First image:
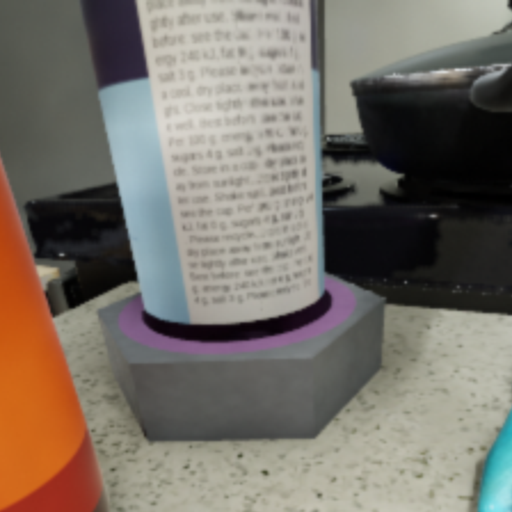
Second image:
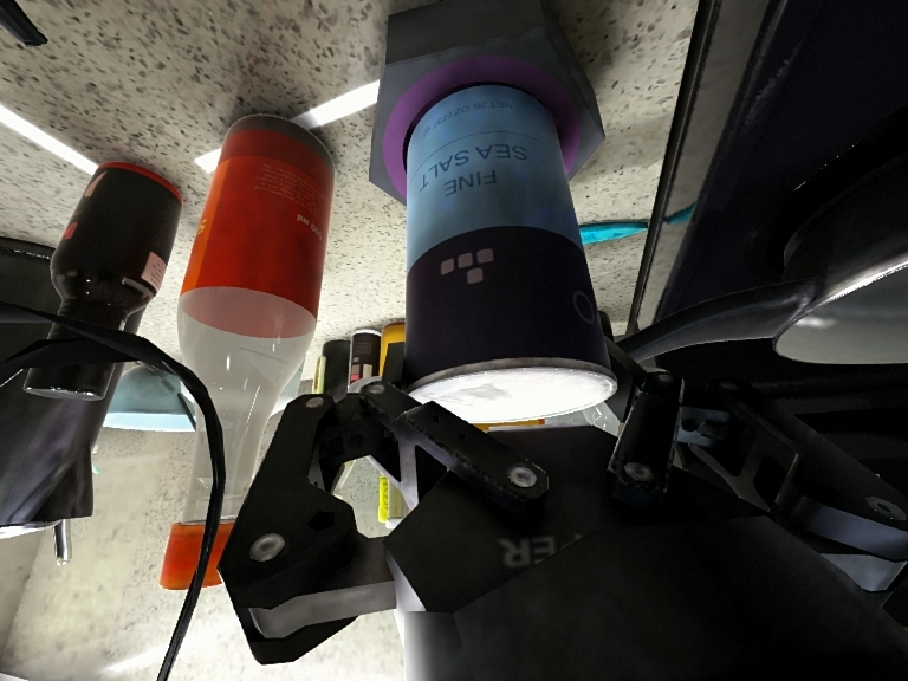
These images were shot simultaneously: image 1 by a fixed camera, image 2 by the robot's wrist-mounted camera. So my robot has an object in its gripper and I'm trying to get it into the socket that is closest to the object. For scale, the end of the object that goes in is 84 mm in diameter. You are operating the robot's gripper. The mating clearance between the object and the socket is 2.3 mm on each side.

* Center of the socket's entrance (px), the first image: [237, 303]
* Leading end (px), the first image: [234, 293]
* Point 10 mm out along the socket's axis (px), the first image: [235, 282]
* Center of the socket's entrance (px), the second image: [480, 161]
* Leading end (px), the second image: [481, 163]
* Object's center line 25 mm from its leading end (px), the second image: [485, 196]
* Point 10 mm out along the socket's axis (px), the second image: [481, 174]
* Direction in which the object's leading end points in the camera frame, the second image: [-0.05, -0.92, 0.40]
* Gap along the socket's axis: 4.1 mm
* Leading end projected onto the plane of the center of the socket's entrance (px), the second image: [481, 157]
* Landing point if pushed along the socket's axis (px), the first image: [235, 302]
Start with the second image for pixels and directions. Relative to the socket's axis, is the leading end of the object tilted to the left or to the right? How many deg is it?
Left, 1.7°
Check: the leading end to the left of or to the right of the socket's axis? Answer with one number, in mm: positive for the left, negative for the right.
-0.9
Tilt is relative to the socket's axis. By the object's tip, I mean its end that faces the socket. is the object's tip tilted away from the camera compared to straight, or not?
yes
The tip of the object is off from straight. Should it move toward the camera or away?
toward
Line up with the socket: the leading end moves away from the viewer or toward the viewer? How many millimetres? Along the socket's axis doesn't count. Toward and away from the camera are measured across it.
Away, 2.0 mm
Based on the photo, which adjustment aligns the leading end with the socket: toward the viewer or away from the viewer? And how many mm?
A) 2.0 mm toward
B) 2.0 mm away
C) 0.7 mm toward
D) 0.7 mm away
B
